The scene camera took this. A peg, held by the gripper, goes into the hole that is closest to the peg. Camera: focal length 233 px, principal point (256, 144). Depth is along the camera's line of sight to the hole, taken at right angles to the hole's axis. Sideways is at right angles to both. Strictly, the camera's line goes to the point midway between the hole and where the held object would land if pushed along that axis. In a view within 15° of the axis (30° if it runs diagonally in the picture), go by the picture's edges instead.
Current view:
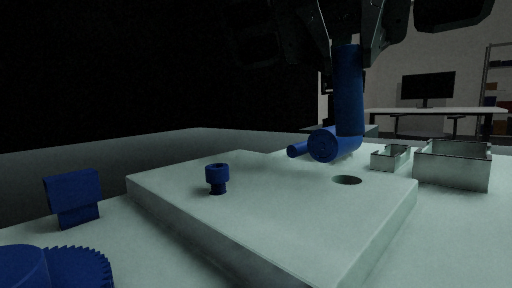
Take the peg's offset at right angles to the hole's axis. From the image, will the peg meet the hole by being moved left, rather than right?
Yes

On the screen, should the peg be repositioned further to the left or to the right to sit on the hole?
It should be repositioned further to the left.

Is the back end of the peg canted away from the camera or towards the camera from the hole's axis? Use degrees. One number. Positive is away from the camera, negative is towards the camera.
4

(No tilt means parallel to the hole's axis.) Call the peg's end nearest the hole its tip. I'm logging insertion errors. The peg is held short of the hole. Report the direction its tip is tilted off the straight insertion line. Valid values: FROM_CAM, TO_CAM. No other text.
TO_CAM

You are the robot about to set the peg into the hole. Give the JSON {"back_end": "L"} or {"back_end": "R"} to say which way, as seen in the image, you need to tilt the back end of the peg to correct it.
{"back_end": "R"}

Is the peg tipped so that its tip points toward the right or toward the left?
Its tip points toward the right.
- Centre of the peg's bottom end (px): (350, 135)
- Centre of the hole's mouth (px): (345, 179)
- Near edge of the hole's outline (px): (345, 184)
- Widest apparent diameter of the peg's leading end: 29 px
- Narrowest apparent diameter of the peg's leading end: 2 px
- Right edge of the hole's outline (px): (362, 180)
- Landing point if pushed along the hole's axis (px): (348, 176)
